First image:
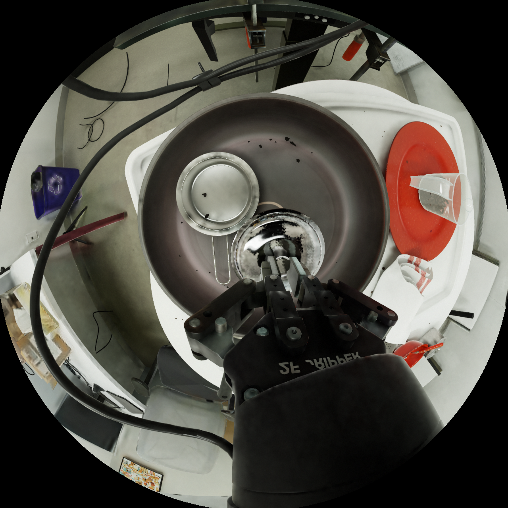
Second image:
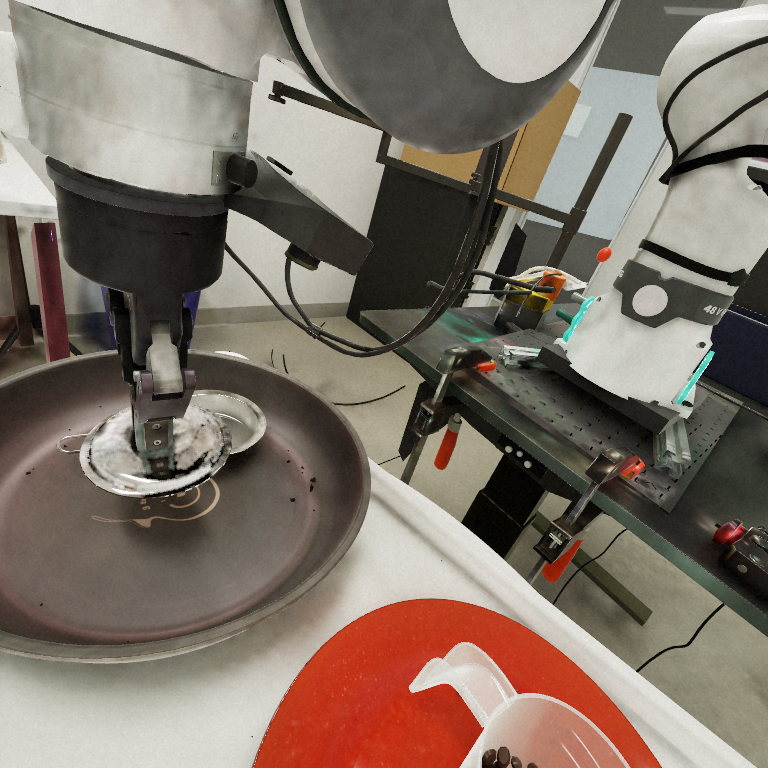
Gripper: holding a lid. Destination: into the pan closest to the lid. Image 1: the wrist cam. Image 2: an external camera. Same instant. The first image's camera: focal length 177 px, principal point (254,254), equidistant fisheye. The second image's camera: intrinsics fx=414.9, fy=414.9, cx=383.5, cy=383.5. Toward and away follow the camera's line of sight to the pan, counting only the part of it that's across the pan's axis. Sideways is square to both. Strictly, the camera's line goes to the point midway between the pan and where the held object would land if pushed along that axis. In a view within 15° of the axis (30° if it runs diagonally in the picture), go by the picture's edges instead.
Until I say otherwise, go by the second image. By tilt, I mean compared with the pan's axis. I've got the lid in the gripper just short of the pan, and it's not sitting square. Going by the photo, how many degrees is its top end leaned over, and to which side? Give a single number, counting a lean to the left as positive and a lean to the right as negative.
3.9°

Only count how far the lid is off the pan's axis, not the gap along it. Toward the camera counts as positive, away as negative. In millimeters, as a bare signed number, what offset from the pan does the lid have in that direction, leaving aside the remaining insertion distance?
14.4

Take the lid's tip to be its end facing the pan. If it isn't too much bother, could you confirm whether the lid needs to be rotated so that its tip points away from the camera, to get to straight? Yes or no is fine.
No

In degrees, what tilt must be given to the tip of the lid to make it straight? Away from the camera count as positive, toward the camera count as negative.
-4.1°

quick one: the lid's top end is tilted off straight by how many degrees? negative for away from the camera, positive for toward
+4.1°

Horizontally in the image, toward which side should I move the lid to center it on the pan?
The right.
